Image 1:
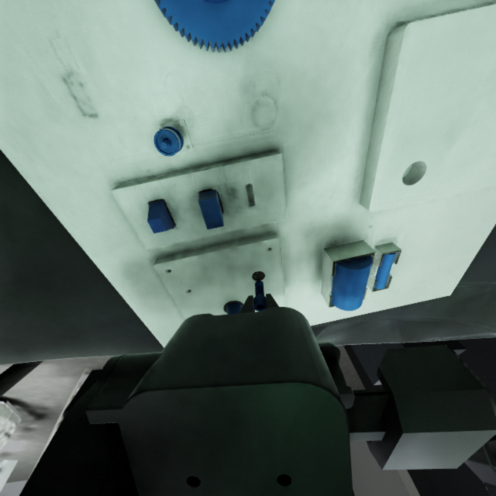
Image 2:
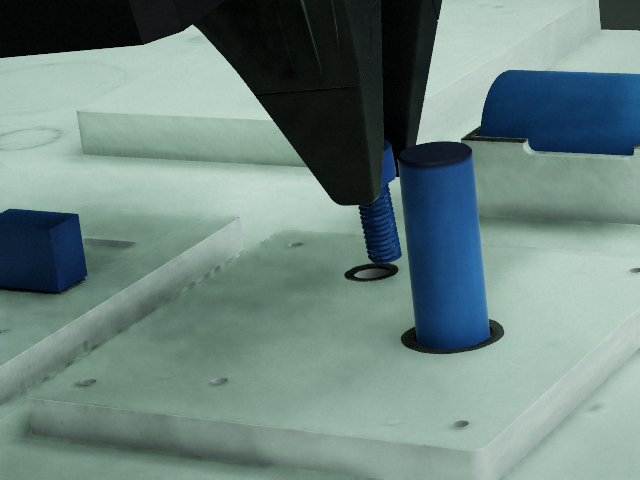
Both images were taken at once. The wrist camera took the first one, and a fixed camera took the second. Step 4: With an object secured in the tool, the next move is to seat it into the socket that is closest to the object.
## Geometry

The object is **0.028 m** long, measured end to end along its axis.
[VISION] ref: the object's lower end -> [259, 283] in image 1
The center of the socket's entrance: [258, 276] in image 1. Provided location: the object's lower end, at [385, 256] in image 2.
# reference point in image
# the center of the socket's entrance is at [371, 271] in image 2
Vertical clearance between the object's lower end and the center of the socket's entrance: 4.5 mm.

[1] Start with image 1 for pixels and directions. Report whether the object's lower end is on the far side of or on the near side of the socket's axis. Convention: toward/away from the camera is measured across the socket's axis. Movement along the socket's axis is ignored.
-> far side
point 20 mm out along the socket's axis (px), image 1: [262, 291]
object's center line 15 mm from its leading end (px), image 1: [259, 295]
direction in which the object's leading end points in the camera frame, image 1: [0.00, -0.58, 0.81]
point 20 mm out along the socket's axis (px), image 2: [362, 191]
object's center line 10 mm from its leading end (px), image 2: [377, 218]
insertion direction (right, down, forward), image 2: [0.11, 0.94, 0.31]
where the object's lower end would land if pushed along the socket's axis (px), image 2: [387, 274]
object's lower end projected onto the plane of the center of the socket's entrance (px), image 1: [258, 279]
